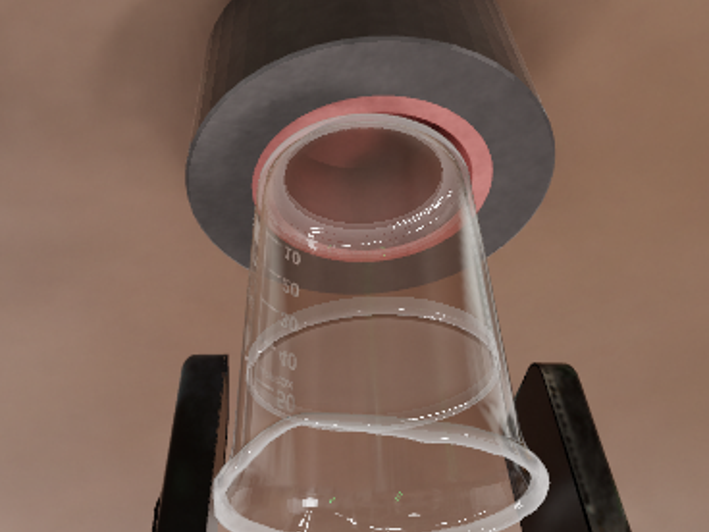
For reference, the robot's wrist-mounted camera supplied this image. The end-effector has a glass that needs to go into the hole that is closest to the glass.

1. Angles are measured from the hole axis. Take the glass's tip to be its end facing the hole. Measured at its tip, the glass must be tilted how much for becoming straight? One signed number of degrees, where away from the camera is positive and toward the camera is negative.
+3°
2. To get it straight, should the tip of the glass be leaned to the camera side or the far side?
Lean it 3° to the far side.
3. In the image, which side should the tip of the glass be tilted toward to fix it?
Left
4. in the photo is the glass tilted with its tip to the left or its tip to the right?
right
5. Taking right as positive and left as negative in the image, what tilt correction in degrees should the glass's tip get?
-3°
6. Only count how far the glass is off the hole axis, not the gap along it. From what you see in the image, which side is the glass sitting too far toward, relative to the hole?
The left
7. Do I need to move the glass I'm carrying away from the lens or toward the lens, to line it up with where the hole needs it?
I need to move it away from the lens.
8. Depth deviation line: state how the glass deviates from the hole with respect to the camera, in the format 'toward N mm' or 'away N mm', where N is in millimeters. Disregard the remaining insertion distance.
toward 8.8 mm
